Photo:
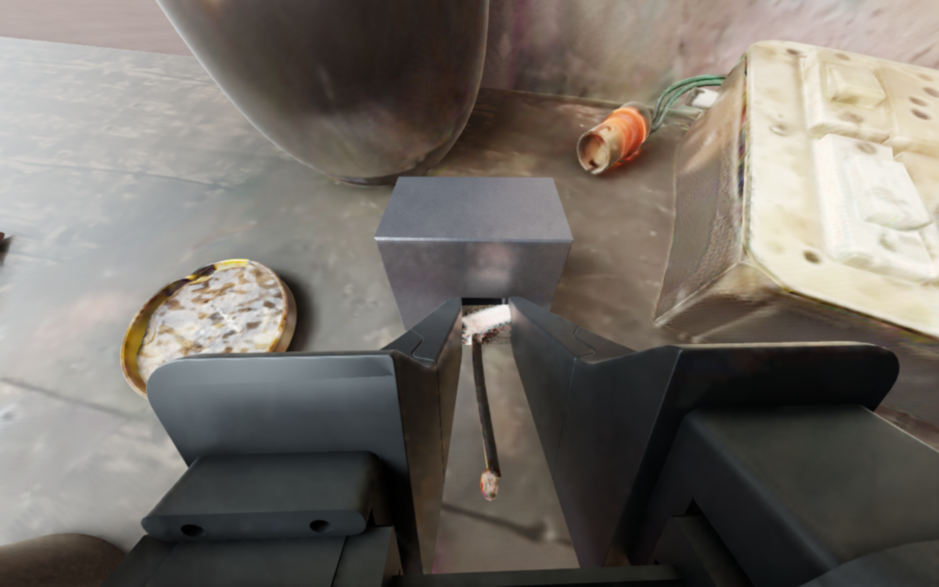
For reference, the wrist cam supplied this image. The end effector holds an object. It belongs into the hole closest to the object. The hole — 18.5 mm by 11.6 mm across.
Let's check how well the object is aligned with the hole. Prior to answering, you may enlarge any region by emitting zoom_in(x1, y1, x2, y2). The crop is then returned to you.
zoom_in(330, 210, 650, 530)
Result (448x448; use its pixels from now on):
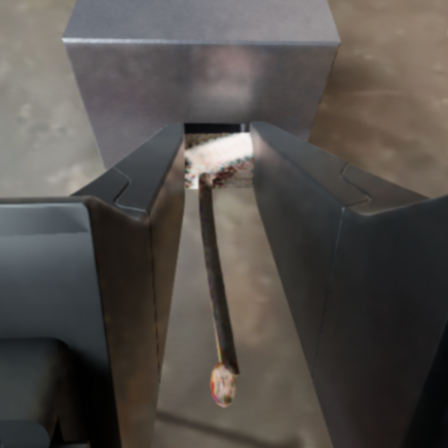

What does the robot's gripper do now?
Swing the object's tail end 4.5° away from the camera, pivoting on its leading end. Turn it 2.6° clockwise, as seen from its tail end. Shift the object 1.5 mm left and 6.4 mm away from the camera. Then push it straight in.

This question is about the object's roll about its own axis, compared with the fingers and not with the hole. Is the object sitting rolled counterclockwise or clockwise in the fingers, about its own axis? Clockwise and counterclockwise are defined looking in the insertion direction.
counterclockwise

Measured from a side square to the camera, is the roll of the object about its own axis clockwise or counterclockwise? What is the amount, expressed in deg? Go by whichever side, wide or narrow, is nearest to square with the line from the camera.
clockwise, 0.2°

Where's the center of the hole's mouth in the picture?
[212, 135]

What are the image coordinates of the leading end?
[217, 146]

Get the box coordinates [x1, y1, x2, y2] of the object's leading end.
[183, 132, 251, 159]

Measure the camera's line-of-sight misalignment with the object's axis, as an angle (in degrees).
48.5°

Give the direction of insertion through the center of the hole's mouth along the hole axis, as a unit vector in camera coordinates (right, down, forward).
[0.03, -0.75, 0.66]

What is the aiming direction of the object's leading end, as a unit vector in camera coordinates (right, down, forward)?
[0.02, -0.70, 0.72]

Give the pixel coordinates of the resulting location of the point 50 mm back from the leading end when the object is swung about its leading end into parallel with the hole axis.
[219, 357]

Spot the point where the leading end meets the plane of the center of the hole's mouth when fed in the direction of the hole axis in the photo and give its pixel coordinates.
[217, 122]

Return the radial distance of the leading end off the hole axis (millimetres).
6.5 mm
